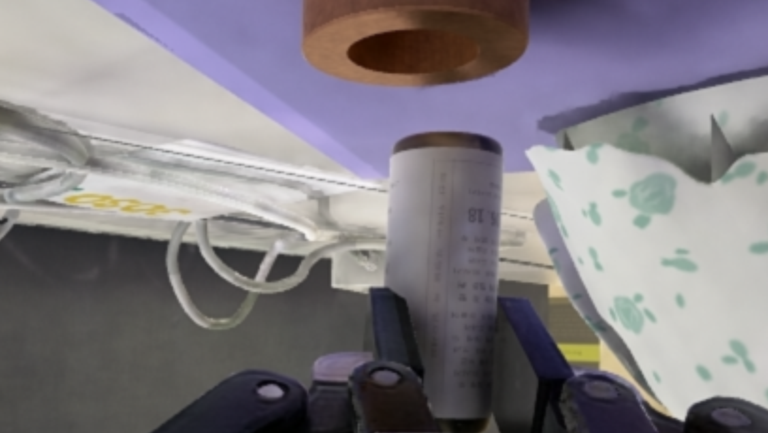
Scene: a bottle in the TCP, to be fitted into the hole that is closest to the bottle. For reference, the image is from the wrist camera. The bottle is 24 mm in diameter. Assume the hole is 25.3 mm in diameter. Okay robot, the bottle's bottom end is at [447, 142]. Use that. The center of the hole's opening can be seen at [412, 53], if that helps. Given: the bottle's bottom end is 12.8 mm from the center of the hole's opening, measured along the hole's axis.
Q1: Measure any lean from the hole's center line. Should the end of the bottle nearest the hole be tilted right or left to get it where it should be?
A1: left
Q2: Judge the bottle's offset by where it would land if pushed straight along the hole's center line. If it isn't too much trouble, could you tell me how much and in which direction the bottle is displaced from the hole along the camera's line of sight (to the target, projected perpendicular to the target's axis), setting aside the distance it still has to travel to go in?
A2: 19.4 mm away from the camera
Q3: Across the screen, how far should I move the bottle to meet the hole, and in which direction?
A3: 7.4 mm to the left
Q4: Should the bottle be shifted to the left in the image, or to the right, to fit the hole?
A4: It should be shifted to the left.
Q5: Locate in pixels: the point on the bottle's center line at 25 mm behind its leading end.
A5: [441, 258]
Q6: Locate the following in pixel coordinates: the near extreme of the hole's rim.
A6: [411, 28]
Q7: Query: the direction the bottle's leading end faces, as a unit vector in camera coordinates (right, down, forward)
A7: [0.05, -1.00, 0.01]
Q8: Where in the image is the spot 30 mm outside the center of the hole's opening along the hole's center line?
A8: [409, 209]
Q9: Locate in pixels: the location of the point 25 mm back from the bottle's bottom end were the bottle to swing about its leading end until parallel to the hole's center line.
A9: [445, 258]
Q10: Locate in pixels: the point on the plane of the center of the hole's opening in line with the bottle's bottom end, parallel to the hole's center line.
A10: [448, 83]
